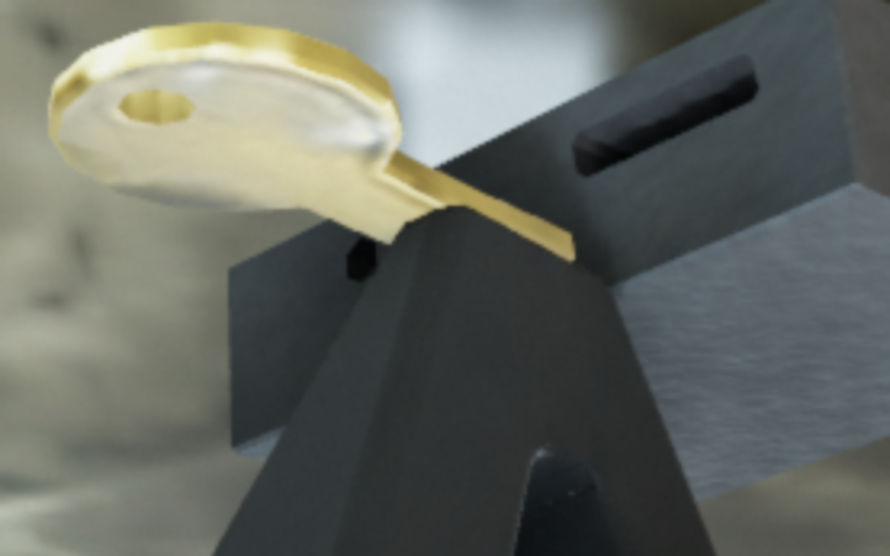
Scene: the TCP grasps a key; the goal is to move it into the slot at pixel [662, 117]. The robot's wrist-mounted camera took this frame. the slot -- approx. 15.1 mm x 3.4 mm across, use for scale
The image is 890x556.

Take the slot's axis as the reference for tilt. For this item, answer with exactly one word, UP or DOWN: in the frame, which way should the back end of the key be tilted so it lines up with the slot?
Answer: DOWN
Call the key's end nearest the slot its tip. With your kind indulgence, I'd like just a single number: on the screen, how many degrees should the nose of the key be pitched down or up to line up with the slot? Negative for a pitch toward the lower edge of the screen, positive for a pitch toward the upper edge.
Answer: +3°
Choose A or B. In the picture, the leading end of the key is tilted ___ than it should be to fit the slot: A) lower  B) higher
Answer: A
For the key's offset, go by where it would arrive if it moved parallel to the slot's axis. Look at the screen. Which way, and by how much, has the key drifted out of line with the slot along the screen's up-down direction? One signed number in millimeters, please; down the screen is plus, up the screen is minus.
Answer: +11.3 mm
